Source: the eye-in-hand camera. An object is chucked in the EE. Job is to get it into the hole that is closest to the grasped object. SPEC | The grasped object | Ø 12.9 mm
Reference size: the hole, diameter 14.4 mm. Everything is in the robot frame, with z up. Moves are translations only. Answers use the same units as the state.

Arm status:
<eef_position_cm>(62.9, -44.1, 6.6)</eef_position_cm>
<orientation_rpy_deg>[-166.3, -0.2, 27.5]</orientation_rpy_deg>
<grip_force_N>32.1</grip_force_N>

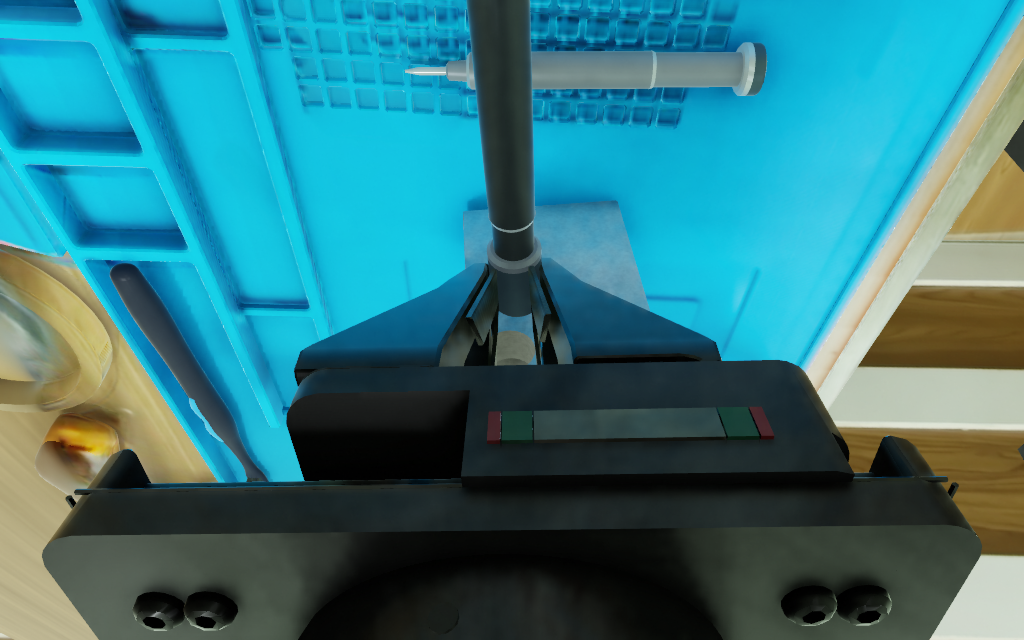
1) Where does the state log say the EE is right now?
(62.9, -44.1, 6.6)
